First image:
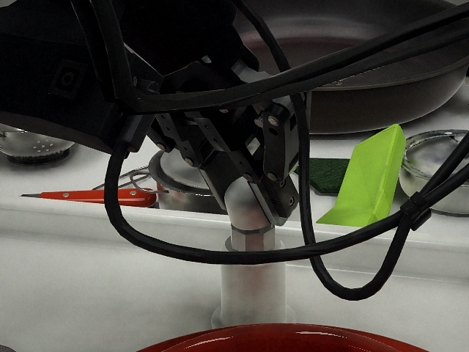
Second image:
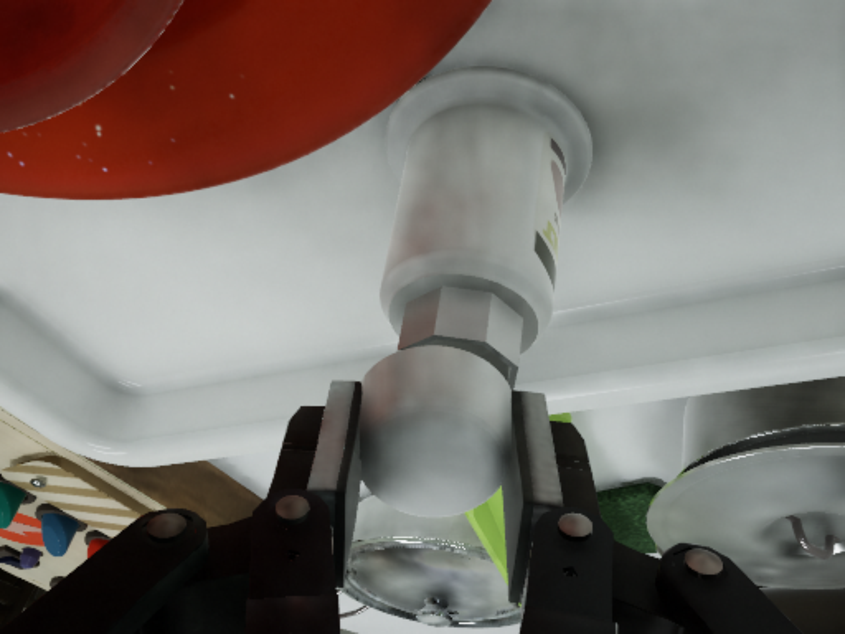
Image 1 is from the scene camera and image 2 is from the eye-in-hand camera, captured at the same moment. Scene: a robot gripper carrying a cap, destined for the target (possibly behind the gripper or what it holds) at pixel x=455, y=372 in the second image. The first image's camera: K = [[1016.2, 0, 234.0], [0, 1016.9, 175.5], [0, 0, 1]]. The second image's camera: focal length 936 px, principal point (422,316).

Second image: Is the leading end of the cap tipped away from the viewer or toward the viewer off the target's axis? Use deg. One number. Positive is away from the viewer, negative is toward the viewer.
19

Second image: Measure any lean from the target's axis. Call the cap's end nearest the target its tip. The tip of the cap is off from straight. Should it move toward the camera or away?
toward

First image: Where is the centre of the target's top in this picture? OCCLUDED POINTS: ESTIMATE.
(252,223)

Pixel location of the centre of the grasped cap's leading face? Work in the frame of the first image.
(256,210)

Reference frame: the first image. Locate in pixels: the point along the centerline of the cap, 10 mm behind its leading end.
(251,197)

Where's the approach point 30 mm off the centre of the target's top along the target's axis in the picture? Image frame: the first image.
(251,176)

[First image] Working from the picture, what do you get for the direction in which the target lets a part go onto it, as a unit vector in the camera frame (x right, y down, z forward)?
[0.02, 0.90, 0.44]

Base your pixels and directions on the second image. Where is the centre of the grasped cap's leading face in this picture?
(434,410)

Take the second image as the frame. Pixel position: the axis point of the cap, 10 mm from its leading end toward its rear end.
(432,444)

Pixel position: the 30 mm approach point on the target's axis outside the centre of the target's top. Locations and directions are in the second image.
(436,506)

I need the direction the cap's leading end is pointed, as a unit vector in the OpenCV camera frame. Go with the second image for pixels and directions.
[0.04, -0.56, 0.83]

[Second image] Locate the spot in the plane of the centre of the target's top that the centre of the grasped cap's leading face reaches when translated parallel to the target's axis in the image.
(440,370)

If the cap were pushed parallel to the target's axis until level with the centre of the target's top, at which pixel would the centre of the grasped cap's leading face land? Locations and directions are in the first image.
(256,225)

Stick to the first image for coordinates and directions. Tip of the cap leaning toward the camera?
No

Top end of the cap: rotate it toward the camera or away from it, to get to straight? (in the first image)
Away

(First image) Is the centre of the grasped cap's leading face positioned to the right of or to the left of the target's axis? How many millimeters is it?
2.4 mm right

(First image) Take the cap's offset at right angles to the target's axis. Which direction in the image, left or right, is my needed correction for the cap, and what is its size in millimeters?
Left, 2.4 mm
